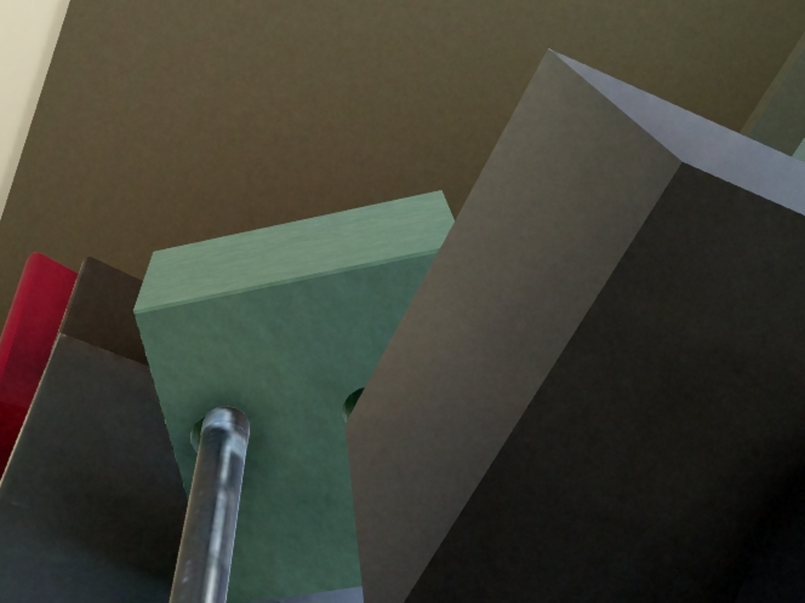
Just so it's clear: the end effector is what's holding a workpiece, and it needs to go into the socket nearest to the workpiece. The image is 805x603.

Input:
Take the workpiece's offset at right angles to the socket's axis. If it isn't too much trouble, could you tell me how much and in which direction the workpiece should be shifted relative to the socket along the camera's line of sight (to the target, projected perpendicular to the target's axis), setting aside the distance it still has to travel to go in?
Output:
6 mm away from the camera

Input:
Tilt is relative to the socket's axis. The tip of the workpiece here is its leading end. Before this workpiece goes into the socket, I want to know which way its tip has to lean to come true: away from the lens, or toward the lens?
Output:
Away from the lens

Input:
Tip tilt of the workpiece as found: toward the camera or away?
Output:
As found, the tip is tilted 8° toward the camera.

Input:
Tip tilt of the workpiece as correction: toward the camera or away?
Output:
As correction, the tip should be tilted 8° away from the camera.

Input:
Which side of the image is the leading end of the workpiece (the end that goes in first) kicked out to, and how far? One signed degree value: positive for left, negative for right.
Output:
-2°

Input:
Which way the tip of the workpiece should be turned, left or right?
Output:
It should be turned to the left.

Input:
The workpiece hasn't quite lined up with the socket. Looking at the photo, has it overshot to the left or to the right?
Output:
It has overshot to the right.

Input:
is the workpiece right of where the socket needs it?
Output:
yes

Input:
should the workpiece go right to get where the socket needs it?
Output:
no
